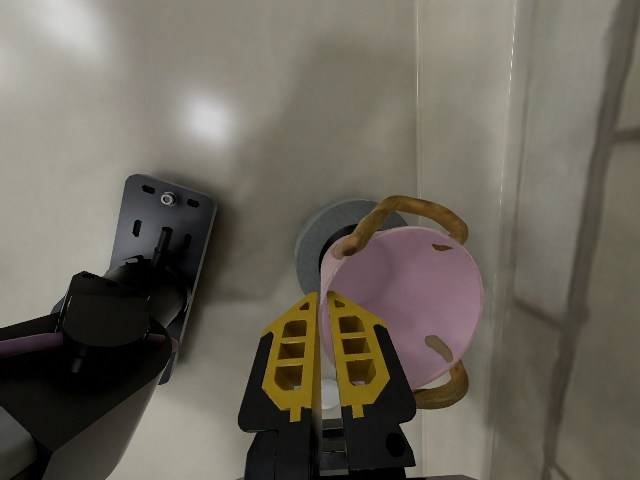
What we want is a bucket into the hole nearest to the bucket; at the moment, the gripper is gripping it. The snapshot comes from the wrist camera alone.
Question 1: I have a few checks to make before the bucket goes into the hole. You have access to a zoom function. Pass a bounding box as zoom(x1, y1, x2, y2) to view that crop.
zoom(250, 190, 460, 400)
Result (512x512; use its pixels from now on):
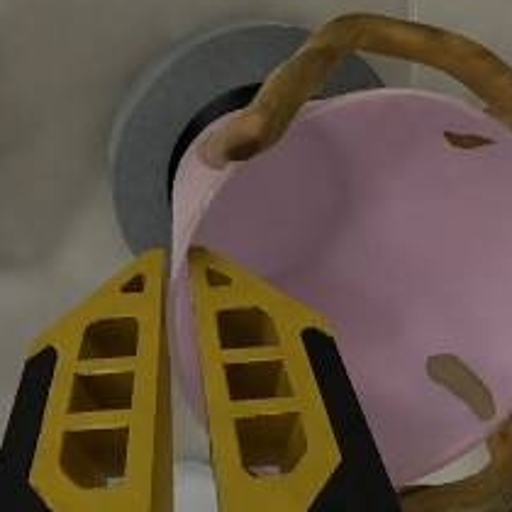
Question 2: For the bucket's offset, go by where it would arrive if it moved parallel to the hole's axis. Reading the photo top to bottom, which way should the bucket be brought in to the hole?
Toward the top
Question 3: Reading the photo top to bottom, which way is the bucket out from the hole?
Toward the bottom
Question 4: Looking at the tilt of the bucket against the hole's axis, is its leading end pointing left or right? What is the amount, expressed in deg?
1° left
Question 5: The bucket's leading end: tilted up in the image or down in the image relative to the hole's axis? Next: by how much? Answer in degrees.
5° down
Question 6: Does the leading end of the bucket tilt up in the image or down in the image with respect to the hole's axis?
Down
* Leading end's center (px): (260, 194)
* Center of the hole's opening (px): (263, 178)
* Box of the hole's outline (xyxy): [167, 82, 355, 267]
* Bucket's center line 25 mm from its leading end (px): (282, 214)
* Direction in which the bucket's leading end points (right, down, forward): [-0.15, -0.16, 0.98]
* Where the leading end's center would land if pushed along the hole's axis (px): (256, 189)
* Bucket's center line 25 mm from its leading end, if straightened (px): (281, 220)
